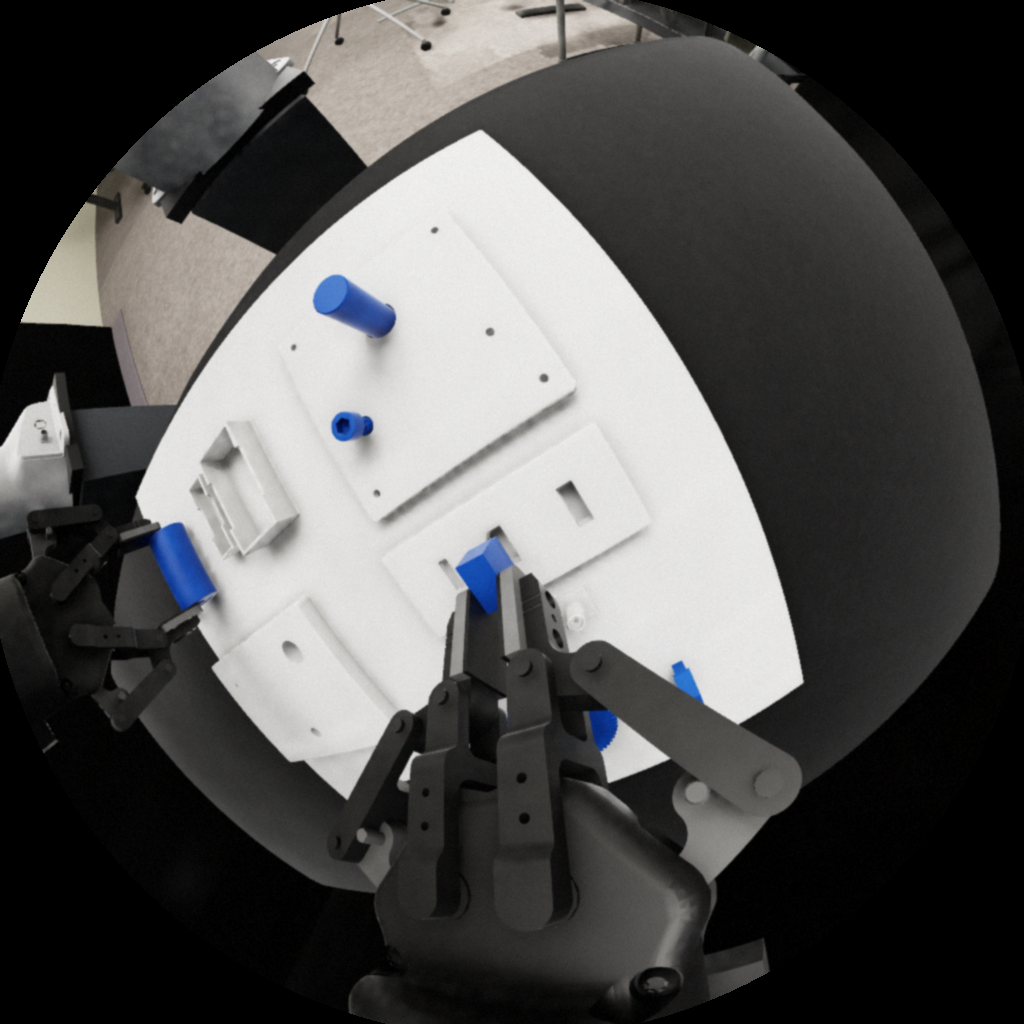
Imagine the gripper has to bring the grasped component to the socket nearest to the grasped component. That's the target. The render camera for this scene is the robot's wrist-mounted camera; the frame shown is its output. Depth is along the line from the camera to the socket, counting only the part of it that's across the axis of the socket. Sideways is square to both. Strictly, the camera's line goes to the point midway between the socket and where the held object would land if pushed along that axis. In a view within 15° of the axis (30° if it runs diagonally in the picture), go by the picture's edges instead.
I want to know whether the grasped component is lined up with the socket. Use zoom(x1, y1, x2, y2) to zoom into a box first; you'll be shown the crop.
zoom(450, 500, 550, 600)
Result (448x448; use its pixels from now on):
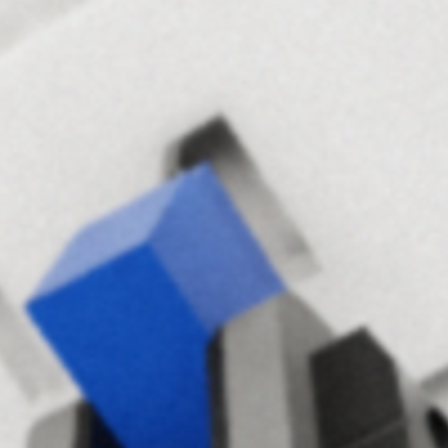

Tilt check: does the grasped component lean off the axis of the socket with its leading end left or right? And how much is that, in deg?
0°

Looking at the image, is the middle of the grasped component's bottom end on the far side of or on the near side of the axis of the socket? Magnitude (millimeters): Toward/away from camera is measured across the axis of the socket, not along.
0.6 mm to the far side

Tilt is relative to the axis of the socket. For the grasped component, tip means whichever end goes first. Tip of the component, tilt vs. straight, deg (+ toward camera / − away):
4°

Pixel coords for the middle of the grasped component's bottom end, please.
[218, 254]

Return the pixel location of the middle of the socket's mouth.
[231, 218]

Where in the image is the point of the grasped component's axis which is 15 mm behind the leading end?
[185, 323]

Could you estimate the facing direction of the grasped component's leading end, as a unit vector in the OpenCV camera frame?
[0.15, -0.27, 0.95]

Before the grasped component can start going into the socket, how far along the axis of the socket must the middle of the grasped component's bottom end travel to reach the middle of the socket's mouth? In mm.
8.7 mm

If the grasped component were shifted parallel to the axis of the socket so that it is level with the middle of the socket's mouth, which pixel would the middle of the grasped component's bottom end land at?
[231, 225]

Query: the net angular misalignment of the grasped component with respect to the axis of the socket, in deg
4
